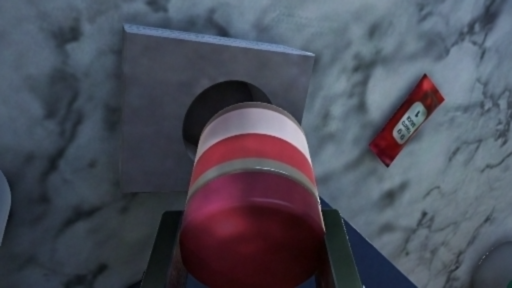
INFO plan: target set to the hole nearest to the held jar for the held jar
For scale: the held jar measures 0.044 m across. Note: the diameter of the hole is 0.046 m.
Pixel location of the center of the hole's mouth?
(231, 129)

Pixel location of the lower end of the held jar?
(252, 146)

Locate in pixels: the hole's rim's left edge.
(181, 135)

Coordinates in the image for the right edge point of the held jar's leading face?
(304, 149)

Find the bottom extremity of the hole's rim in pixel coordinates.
(232, 173)

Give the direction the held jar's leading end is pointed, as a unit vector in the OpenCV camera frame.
[-0.01, -0.58, 0.82]

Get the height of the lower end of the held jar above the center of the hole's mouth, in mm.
23.6 mm

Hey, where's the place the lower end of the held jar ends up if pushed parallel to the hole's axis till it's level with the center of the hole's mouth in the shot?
(235, 128)

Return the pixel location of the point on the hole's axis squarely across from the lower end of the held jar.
(247, 147)

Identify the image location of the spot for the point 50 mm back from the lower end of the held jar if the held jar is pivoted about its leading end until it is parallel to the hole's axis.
(311, 209)

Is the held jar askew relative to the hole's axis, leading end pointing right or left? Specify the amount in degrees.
right, 19°

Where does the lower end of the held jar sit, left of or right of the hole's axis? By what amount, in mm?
right, 2.2 mm

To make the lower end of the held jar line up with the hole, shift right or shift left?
left

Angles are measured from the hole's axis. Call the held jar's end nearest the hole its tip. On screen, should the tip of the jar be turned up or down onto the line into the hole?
down

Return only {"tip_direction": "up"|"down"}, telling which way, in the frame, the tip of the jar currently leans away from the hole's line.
{"tip_direction": "up"}

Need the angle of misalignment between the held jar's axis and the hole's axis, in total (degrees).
23°
